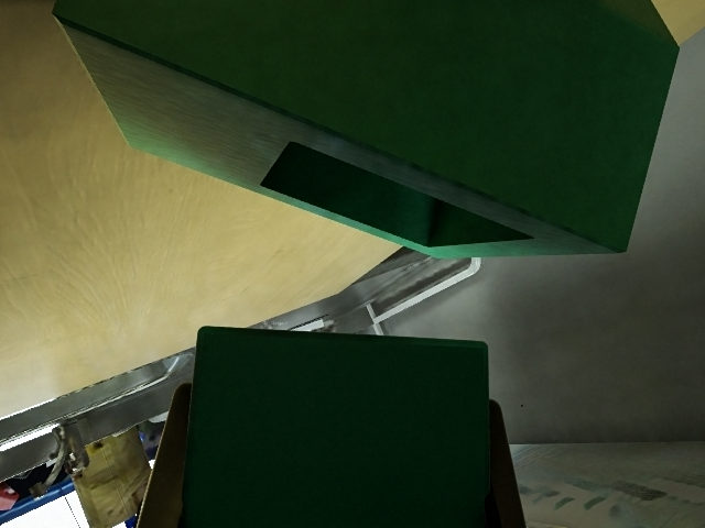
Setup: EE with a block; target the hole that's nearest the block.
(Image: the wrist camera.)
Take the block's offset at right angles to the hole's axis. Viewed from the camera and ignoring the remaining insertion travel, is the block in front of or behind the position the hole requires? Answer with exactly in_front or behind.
in_front

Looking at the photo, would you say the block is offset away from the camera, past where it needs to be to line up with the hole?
No

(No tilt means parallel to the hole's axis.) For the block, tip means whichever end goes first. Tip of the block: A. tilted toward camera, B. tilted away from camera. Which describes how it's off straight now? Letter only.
B

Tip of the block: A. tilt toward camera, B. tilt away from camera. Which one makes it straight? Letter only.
A

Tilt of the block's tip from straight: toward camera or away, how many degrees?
Away, 7°

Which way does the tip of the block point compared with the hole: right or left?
Left

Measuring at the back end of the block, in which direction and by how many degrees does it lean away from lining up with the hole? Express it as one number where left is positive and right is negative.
-14°
